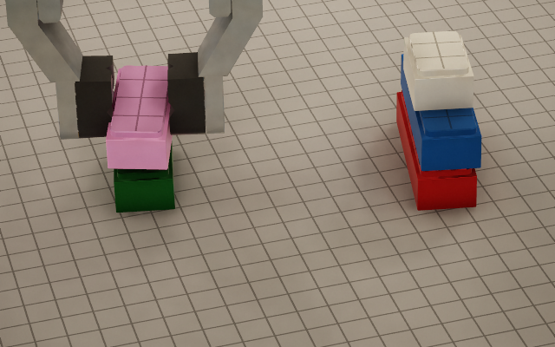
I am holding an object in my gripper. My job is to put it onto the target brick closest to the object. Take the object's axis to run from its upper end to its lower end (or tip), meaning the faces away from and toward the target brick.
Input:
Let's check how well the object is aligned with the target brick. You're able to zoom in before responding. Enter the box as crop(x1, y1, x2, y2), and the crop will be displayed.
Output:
crop(70, 10, 240, 180)
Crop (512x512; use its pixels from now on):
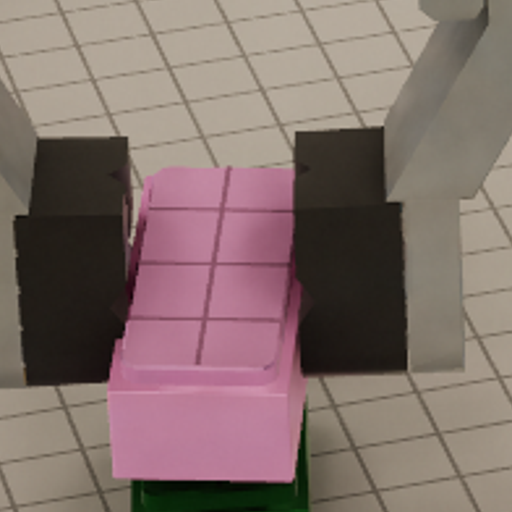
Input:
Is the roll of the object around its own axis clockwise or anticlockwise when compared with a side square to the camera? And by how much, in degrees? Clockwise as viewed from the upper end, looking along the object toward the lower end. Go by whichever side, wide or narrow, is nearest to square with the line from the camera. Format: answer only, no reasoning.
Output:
8 deg clockwise
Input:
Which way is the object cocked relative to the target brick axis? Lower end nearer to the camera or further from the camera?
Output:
further
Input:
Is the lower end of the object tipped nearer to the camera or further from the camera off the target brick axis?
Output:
further
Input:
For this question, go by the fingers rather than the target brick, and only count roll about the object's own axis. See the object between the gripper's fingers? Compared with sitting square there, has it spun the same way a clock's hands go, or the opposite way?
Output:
It has spun the same way as a clock's hands, by 5°.
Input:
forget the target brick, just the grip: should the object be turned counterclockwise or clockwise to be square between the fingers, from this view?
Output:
counterclockwise
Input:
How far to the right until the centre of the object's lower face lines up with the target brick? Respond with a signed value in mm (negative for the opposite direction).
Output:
-0.5
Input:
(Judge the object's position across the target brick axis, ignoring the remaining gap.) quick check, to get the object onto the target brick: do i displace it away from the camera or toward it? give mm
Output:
away from the camera, 2.8 mm
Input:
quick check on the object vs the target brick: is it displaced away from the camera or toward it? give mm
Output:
toward the camera, 2.8 mm
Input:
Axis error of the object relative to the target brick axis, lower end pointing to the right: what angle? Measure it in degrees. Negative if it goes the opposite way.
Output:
0
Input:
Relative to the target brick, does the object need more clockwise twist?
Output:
No.
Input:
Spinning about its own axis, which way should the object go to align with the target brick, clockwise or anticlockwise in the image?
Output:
It should go anticlockwise.
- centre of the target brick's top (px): (217, 403)
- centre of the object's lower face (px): (220, 368)
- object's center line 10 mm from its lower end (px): (214, 278)
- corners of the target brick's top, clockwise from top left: (140, 324), (292, 315), (297, 484), (138, 494)
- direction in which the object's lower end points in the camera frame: [0.01, 0.78, 0.63]
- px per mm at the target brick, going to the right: 11.1
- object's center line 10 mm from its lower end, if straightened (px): (213, 270)
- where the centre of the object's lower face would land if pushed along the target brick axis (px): (224, 418)
